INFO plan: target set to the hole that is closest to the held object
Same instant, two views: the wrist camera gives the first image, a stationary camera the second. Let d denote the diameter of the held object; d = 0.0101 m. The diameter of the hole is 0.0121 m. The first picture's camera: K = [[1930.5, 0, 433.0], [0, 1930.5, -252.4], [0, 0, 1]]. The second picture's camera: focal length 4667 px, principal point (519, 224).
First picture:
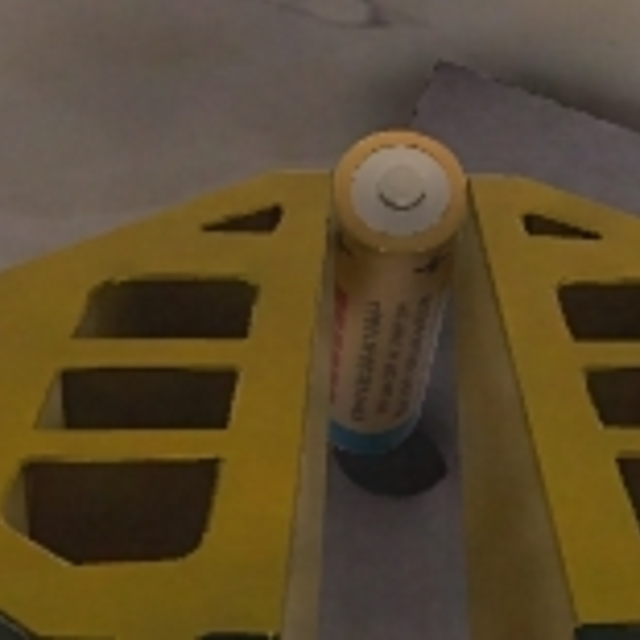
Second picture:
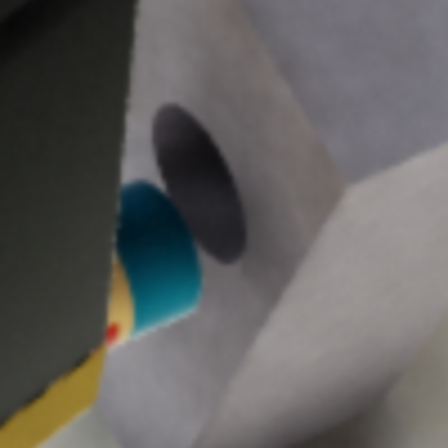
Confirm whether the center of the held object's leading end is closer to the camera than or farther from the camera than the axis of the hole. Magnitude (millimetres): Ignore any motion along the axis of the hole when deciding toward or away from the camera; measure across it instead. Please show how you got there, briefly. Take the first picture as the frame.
The first picture: leading end at (365, 401), hole at (395, 431)
The second picture: leading end at (171, 243), hole at (198, 184)
Let g be the gap along the axis, d the offset away from the first picture's camera, and s the offset to the right in the first picture
s ≈ -3.1 mm
In the first picture it looks 2.0 mm out along the axis: 0.4 g + 0.92 d + 0.02 s = 2.0
In the second picture it looks 3.4 mm out along the axis: 0.92 g + 0.33 d + 0.19 s = 3.4
Solving: g = 4.2 mm, d = 0.4 mm
Answer: Farther, 0.4 mm
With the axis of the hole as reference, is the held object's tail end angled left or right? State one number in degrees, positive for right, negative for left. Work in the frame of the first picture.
1
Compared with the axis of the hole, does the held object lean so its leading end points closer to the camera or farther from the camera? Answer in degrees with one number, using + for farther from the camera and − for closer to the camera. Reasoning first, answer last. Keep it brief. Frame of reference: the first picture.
If it were straight, the held object would be seen about 24° from end-on
It's seen about 21° from end-on
Its tail end leans 24 - 21 = 3° closer to the camera, so its leading end points farther from the camera
Answer: 3
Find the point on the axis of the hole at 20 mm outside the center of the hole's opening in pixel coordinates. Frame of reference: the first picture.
(412, 333)
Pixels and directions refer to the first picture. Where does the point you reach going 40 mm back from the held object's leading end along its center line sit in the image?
(398, 203)
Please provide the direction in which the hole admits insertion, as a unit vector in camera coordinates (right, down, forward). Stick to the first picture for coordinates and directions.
[-0.09, 0.67, 0.73]
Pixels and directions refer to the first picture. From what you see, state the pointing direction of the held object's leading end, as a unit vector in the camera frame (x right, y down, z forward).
[-0.09, 0.63, 0.77]
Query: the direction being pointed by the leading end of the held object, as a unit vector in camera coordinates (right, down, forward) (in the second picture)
[0.81, -0.34, 0.48]
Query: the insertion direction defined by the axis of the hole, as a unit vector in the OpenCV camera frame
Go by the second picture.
[0.81, -0.38, 0.43]
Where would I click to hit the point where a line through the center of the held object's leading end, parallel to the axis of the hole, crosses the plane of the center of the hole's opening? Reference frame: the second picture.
(221, 220)
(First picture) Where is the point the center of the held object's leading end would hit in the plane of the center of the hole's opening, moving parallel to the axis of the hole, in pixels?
(362, 420)
